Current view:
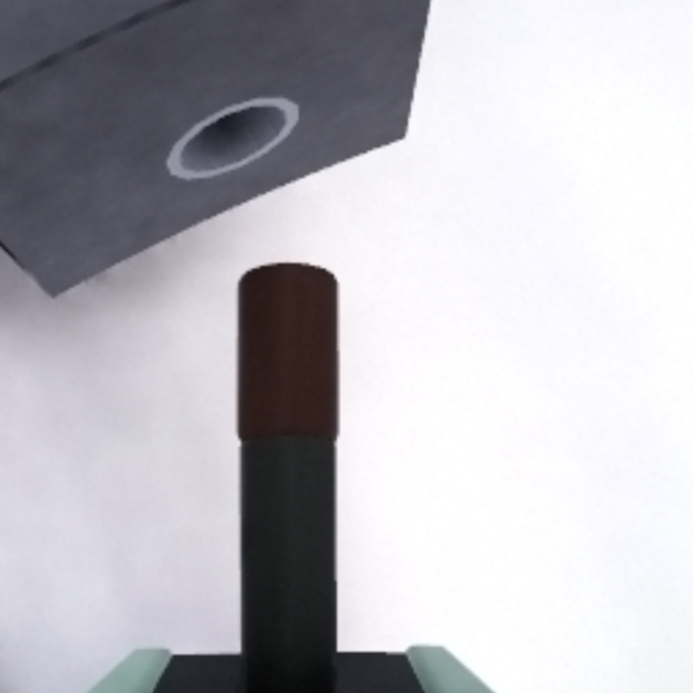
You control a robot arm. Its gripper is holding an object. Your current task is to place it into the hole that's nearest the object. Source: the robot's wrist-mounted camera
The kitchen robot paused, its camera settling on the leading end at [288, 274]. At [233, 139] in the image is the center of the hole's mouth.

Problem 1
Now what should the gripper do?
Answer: Swing the object's rear end 25 degrees right and 5 degrees to the far side, pivoting on its leading end. Move the object 2.2 mm right. Then slide it straight in.
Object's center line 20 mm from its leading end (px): [288, 444]
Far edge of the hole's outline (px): [244, 159]
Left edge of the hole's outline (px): [181, 165]
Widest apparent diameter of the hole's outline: 116 px
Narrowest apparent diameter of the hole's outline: 47 px
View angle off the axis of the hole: 64 degrees
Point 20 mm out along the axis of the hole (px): [310, 275]
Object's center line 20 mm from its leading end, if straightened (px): [368, 427]
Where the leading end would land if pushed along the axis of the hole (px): [215, 145]
